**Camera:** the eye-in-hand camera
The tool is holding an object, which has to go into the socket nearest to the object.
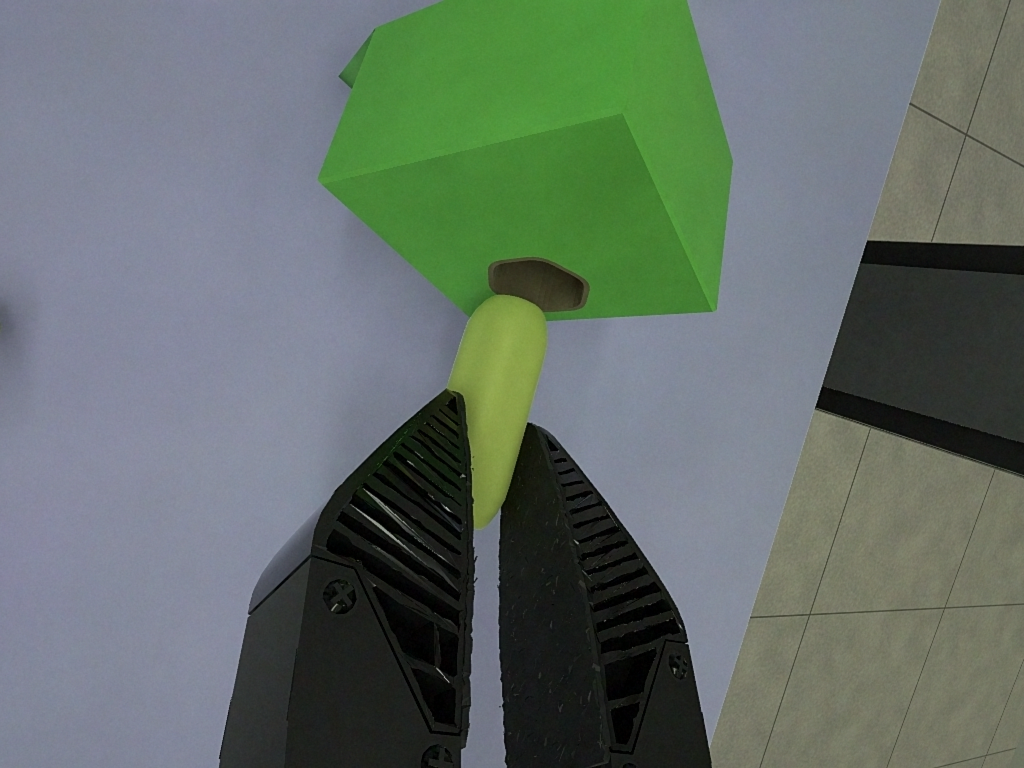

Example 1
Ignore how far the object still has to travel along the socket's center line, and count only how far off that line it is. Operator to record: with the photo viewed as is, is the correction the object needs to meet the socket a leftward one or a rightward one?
Rightward

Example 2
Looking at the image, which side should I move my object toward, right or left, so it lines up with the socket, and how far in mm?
Right, 4 mm

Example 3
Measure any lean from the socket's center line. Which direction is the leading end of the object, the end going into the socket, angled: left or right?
right

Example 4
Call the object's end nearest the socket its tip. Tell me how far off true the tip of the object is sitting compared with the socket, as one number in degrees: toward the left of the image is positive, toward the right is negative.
-3°

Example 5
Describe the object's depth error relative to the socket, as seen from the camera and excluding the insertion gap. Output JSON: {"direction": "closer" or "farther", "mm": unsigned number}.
{"direction": "farther", "mm": 2}

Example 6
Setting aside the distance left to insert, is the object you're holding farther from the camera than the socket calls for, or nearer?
Farther

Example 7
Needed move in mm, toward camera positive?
2 mm

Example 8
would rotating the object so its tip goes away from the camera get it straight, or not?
yes
